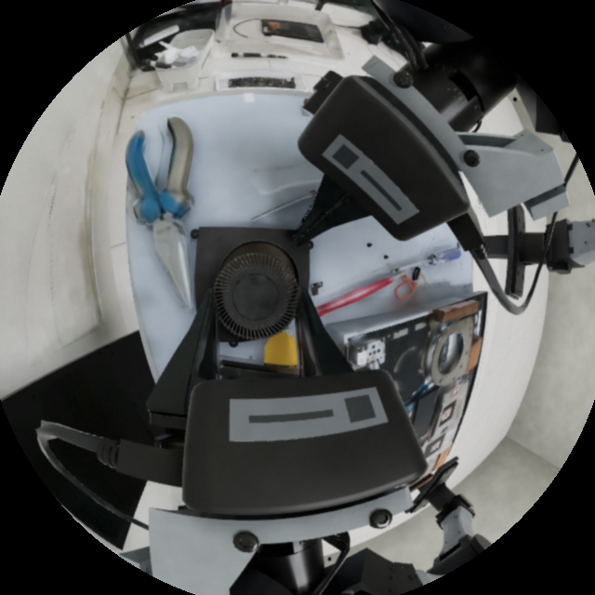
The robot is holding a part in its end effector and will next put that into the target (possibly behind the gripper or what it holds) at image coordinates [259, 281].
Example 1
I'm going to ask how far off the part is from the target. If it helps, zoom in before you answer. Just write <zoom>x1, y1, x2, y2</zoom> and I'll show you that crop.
<zoom>170, 210, 340, 380</zoom>
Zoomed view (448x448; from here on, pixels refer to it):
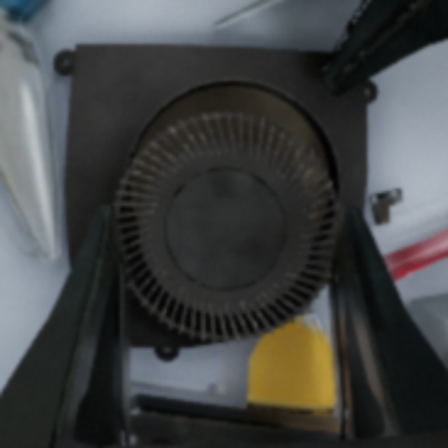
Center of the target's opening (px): [234, 189]
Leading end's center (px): [226, 228]
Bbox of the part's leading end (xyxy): [113, 112, 339, 339]
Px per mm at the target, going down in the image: 3.6
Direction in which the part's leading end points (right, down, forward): [-0.15, -0.09, 0.98]

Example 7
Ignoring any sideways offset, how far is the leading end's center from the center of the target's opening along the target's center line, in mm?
Hard to tell when looking along the axis: roughly 1 to 18 mm. A side view would help.
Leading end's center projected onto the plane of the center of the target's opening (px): [222, 222]

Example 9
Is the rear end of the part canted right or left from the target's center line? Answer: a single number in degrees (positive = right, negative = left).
-6

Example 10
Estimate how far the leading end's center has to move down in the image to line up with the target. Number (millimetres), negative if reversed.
-9

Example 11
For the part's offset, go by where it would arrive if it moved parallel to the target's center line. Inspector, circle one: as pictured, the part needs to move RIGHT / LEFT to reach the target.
Right

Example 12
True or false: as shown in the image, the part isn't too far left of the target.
False
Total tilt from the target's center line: 7°
